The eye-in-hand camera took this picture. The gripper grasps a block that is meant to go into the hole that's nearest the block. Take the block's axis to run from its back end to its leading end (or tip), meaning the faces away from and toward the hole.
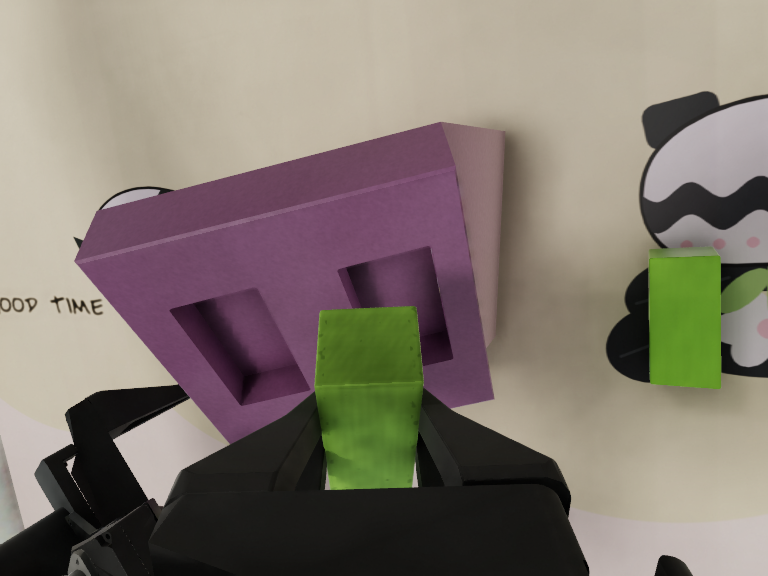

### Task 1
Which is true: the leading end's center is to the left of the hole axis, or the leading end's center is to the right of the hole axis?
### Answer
Left

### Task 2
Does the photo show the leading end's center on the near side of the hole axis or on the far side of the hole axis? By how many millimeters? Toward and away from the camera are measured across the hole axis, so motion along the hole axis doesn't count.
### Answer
16 mm to the near side

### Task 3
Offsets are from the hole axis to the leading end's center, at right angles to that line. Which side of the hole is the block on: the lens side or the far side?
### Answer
the lens side

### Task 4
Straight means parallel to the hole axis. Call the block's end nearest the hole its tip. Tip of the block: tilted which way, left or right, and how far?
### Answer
4° to the right

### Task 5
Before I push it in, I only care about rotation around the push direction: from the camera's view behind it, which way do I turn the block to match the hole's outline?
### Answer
Counterclockwise

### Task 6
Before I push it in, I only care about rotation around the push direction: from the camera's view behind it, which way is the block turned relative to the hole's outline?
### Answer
Clockwise

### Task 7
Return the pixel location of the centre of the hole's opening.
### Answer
[402, 317]

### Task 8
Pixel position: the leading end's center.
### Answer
[370, 369]

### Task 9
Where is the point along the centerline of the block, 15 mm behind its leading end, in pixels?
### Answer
[370, 408]

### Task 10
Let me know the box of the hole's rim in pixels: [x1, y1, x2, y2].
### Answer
[335, 245, 456, 375]

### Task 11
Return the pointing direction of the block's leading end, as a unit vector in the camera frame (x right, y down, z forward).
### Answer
[-0.03, -0.70, 0.71]

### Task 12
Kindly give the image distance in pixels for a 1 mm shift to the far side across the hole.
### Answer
1.7

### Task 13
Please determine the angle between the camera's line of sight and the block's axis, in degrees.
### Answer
53

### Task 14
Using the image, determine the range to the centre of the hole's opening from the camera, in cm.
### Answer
22.2 cm

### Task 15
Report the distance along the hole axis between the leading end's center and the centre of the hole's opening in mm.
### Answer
35 mm

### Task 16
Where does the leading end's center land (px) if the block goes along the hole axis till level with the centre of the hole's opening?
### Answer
[363, 293]

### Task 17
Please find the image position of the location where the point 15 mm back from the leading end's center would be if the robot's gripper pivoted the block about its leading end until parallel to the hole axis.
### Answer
[373, 408]
